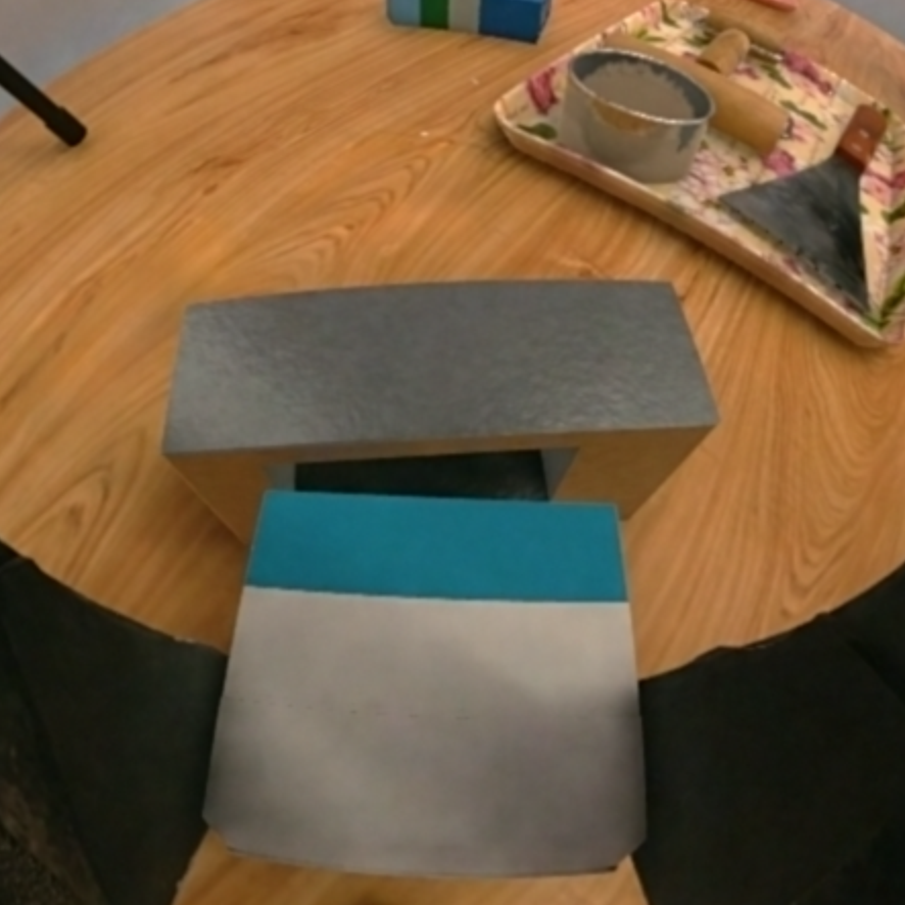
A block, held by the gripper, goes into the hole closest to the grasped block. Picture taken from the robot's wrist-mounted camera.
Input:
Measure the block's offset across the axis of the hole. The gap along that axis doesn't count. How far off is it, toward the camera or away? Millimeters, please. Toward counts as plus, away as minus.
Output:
+10.4 mm

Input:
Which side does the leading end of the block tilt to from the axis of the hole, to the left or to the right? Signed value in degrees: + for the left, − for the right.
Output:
-6

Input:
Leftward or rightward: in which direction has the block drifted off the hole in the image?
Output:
Rightward

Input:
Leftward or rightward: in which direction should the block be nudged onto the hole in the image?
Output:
Leftward

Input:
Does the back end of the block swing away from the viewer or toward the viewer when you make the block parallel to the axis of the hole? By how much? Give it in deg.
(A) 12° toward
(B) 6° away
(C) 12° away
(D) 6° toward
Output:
C

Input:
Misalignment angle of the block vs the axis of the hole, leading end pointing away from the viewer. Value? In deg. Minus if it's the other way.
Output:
12

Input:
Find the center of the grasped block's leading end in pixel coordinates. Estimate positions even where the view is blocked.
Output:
(438, 542)

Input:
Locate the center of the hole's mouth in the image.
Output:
(422, 487)

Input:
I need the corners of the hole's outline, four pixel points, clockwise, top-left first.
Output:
(260, 465), (581, 446), (549, 503), (293, 519)

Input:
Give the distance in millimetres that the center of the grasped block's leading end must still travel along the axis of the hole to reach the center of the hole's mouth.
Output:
16.2 mm

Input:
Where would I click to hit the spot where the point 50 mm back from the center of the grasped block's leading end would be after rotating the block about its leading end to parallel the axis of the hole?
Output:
(456, 798)

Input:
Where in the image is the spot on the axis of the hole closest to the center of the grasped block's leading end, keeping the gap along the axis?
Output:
(426, 556)

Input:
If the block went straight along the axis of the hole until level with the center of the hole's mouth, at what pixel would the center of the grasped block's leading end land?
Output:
(432, 467)
